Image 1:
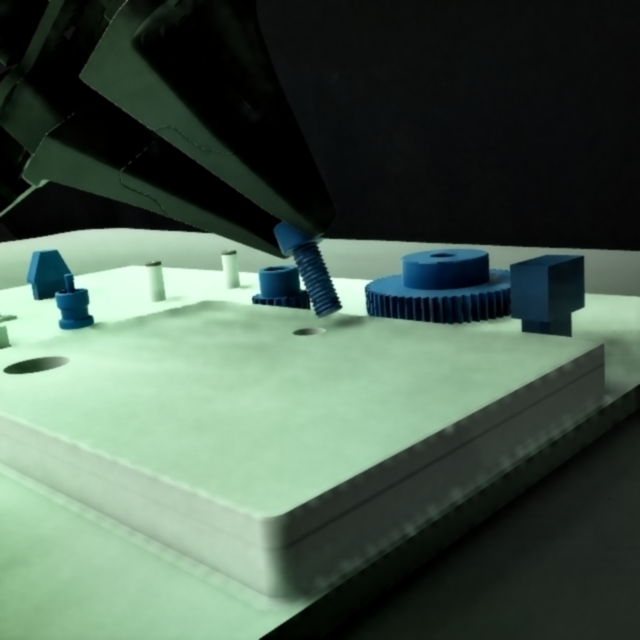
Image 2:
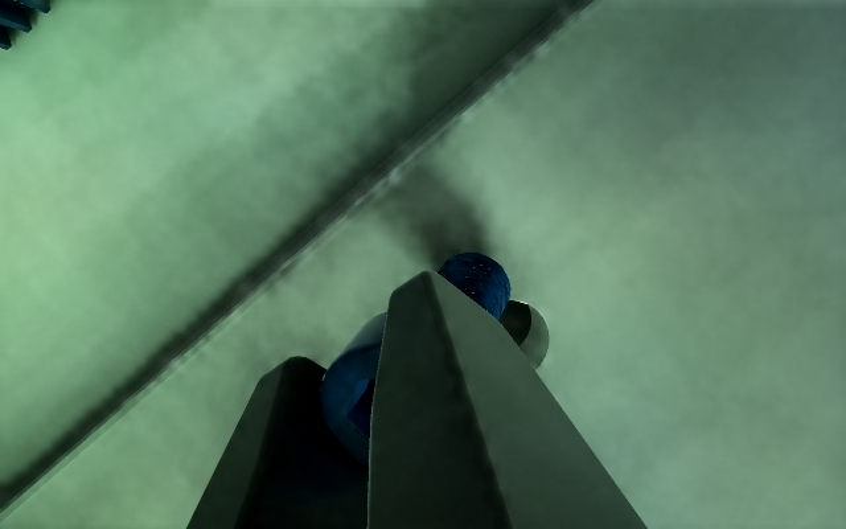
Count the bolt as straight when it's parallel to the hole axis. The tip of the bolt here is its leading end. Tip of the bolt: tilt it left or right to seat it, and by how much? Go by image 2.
Left by 19°
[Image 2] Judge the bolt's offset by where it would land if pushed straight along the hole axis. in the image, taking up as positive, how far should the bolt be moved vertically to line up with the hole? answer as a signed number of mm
-6.7 mm
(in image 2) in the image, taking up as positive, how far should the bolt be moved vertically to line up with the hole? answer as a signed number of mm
-6.7 mm
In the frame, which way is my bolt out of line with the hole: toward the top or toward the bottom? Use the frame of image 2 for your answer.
top
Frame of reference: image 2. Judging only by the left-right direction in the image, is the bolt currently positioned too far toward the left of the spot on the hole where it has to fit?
Yes
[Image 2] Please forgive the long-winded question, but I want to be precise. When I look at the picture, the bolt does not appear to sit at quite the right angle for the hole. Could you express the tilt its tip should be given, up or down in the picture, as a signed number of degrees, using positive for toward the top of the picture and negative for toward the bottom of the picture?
-15°
